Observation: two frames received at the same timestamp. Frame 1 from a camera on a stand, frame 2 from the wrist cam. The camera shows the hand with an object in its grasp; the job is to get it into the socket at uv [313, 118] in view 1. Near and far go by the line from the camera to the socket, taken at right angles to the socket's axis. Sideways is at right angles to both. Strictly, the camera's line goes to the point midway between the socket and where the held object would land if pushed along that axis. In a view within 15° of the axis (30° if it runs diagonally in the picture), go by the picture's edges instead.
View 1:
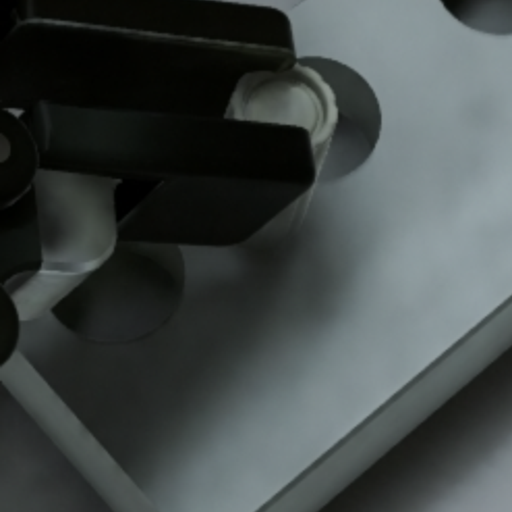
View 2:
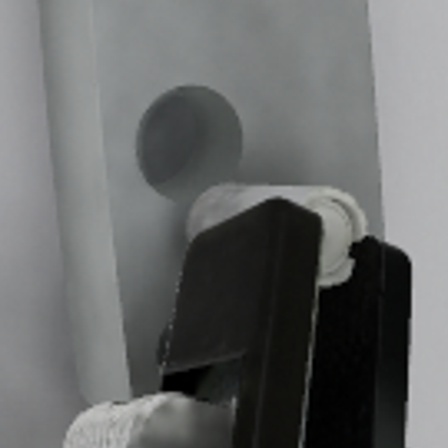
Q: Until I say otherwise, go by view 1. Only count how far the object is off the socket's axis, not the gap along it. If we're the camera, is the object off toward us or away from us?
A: toward us

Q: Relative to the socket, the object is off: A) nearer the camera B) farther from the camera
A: A

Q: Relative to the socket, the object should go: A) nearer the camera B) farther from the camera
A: B

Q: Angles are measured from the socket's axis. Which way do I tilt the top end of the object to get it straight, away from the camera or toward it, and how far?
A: Toward the camera, 4.6 degrees

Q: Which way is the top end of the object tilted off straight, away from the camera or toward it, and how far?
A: Away from the camera, 4.6 degrees

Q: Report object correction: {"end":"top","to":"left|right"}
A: {"end":"top","to":"left"}

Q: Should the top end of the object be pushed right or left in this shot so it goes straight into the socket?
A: Left.

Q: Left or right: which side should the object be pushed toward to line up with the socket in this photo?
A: right
